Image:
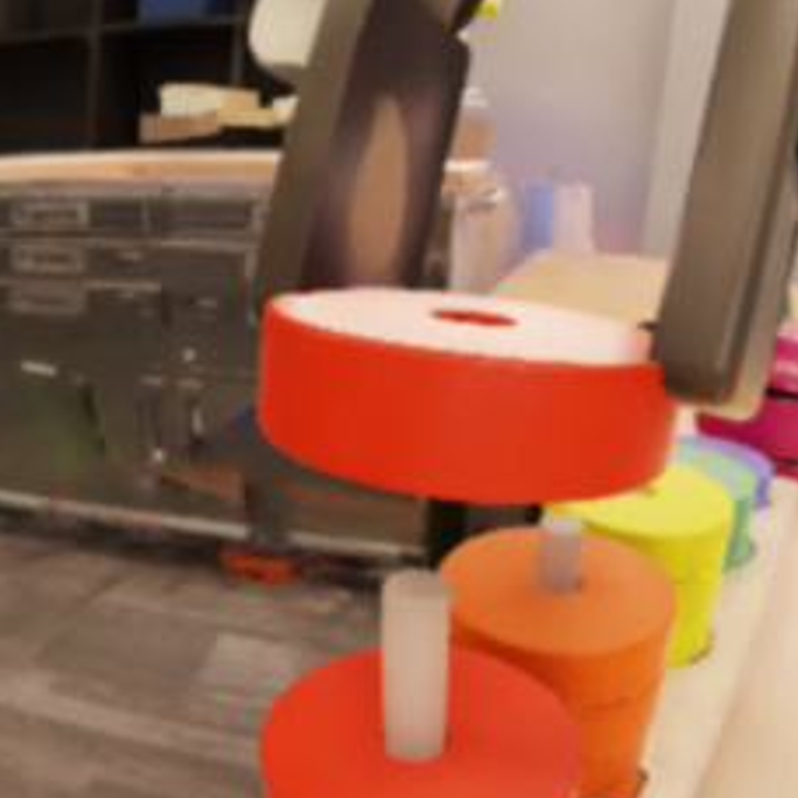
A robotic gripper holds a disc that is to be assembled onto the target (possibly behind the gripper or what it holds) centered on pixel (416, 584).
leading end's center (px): [464, 431]
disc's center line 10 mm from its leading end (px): [477, 320]
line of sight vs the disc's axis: 74°
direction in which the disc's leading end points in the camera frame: [-0.14, 0.95, 0.27]
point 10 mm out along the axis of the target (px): [419, 493]
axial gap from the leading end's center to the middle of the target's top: 17 mm
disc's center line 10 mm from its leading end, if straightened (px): [471, 322]
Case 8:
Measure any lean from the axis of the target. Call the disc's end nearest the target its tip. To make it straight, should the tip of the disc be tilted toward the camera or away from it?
The tip should be tilted 5° away from the camera.
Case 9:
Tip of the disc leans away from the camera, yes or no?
No
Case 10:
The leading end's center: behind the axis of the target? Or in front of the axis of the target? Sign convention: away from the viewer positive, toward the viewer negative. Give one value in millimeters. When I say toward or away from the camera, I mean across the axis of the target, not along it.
-2
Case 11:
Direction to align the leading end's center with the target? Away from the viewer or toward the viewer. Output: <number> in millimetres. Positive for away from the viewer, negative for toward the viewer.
2
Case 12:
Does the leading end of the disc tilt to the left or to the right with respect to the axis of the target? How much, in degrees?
left, 3°
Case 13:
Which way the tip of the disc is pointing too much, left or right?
It points too much to the left.
